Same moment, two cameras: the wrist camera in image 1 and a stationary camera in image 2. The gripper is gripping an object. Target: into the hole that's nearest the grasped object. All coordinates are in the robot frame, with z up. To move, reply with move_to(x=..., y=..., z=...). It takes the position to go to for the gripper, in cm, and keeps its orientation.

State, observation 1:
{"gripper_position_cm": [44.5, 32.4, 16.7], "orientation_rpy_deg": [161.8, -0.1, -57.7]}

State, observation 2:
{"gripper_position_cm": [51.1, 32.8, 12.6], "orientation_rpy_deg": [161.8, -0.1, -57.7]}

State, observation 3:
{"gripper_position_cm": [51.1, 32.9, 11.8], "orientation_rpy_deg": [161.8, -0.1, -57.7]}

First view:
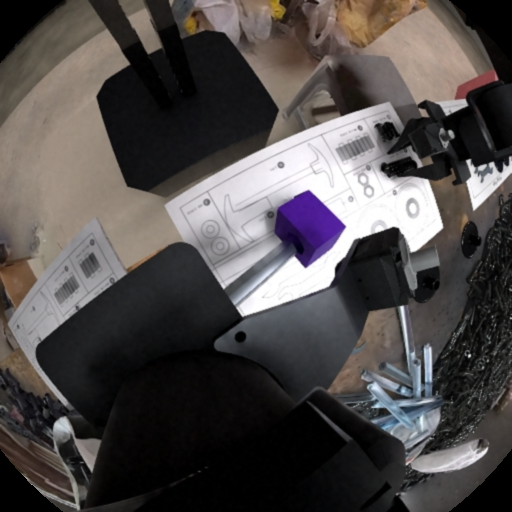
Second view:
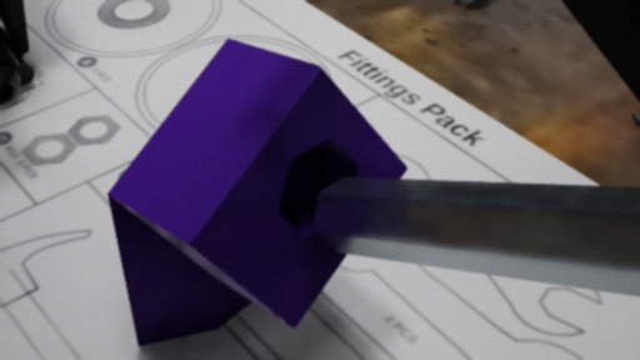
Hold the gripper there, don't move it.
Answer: move_to(x=51.1, y=32.9, z=11.8)
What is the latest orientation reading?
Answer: [161.8, -0.1, -57.7]
